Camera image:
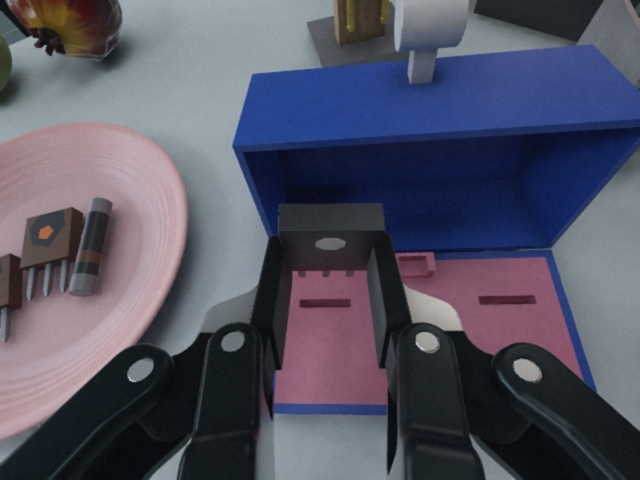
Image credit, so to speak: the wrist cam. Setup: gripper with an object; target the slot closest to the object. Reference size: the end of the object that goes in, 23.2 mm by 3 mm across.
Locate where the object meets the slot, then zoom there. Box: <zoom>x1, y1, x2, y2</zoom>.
<zoom>250, 180, 390, 320</zoom>
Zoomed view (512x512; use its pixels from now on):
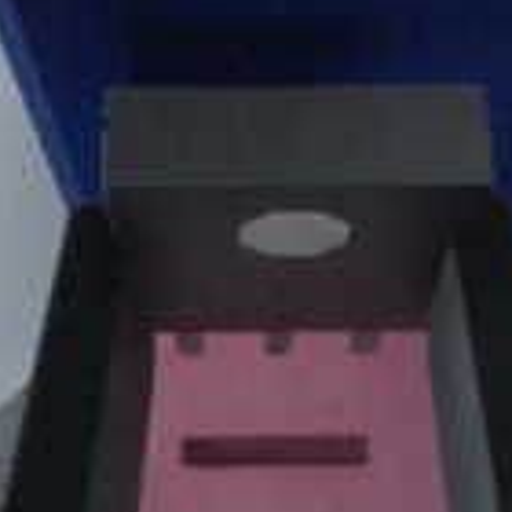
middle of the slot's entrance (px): (273, 450)
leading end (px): (275, 352)
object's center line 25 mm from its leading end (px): (283, 274)
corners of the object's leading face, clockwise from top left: (184, 345), (366, 344), (367, 359), (184, 360)
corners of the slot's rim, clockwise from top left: (181, 436), (367, 433), (368, 464), (179, 467)
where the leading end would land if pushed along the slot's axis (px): (289, 401)

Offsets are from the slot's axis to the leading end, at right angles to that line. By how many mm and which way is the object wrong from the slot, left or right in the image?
3.9 mm right

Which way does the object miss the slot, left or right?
right

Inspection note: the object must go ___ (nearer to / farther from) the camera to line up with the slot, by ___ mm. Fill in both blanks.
Nearer to, 5.7 mm

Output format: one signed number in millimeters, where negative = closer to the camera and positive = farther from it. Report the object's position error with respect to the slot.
5.7

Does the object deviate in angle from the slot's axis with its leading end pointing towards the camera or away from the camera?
away

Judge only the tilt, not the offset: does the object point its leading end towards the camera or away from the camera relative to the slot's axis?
away

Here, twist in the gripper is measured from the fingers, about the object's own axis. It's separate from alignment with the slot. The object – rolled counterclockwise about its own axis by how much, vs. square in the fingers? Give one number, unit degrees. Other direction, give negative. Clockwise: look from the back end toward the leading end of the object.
1

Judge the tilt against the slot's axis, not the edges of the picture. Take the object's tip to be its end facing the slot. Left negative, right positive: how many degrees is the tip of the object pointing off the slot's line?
-6°
